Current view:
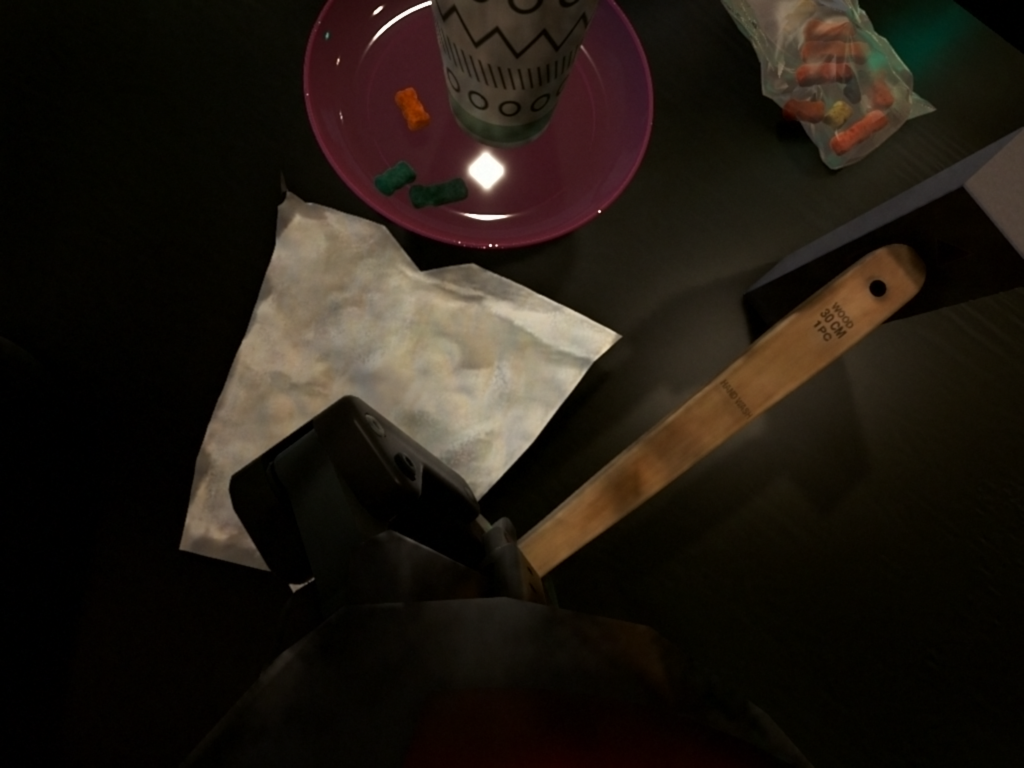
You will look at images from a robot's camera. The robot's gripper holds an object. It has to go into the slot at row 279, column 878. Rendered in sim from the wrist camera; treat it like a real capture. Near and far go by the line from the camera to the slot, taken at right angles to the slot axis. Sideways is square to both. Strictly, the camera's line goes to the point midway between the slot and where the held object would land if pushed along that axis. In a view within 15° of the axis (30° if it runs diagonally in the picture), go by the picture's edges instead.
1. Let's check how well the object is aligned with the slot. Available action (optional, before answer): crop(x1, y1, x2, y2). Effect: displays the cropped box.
crop(670, 110, 990, 430)
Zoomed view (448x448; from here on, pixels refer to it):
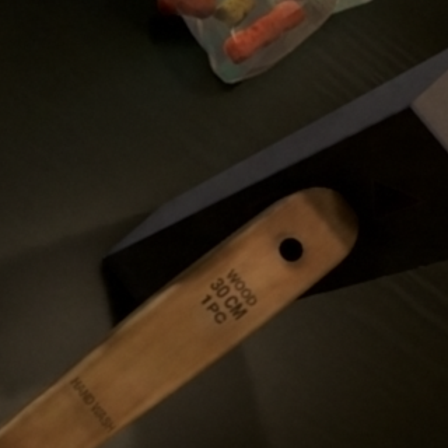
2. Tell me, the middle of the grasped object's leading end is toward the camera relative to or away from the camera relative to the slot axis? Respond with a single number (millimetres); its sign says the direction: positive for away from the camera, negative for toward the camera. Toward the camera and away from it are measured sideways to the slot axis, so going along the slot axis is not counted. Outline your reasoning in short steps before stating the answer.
Leading end at (338, 207), slot at (291, 237)
Gap along the axis ≈ 3.5 mm
Pushed straight in, it lands at (345, 199)
Its miss has a component of 62.5 px toward the camera
Scale that way ≈ 3.22 px/mm
Offset = 62.5 / 3.22 = 19.4 mm
So: -19.4
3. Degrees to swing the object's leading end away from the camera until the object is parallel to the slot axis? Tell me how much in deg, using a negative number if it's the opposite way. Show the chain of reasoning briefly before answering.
If it were straight, the object would be seen about 41° from end-on
It's seen about 45° from end-on
Its rear end leans 45 - 41 = 4° away from the camera, so its leading end points toward the camera
So: 4
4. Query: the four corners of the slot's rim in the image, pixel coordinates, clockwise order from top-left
(244, 210), (282, 193), (342, 265), (299, 278)
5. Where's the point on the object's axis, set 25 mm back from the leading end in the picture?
(271, 260)
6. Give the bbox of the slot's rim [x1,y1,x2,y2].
[244, 193, 342, 278]
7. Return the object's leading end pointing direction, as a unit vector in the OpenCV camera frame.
[0.80, -0.60, 0.09]
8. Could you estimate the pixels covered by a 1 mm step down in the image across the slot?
3.7
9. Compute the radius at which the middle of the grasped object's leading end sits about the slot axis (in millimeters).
19.6
